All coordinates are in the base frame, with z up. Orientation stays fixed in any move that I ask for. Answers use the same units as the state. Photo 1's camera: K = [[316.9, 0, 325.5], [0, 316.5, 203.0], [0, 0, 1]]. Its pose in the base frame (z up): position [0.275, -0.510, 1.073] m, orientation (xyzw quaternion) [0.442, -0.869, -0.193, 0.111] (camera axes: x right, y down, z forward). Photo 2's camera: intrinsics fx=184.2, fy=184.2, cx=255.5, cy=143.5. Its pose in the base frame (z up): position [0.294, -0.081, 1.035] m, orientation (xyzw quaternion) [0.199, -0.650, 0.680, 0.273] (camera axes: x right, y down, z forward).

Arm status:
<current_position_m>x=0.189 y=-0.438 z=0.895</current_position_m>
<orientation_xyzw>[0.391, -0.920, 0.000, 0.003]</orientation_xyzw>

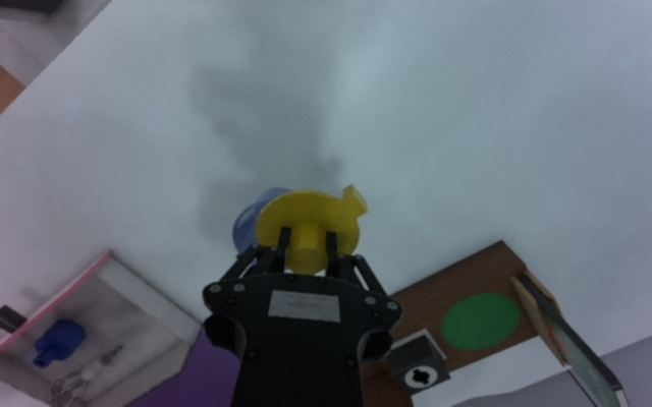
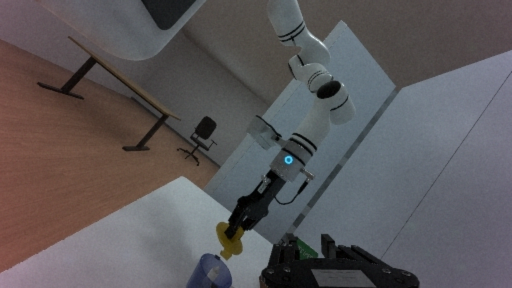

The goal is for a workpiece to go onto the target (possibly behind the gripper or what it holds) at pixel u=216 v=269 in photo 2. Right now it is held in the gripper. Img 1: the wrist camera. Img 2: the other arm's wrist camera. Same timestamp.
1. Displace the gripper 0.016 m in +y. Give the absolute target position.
x=0.189 y=-0.422 z=0.895
